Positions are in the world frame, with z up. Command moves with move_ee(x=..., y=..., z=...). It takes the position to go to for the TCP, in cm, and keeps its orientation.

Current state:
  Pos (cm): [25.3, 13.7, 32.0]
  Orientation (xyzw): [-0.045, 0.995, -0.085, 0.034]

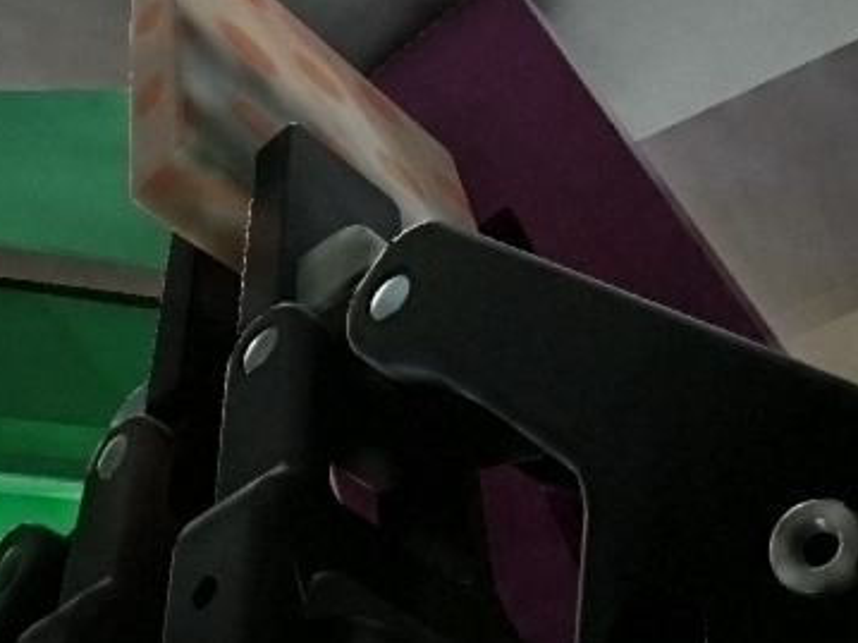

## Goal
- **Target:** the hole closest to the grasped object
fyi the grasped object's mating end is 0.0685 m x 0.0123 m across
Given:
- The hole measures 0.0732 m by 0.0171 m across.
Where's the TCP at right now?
[25.3, 13.7, 32.0]
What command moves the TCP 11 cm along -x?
move_ee(x=14.3, y=13.7, z=32.0)
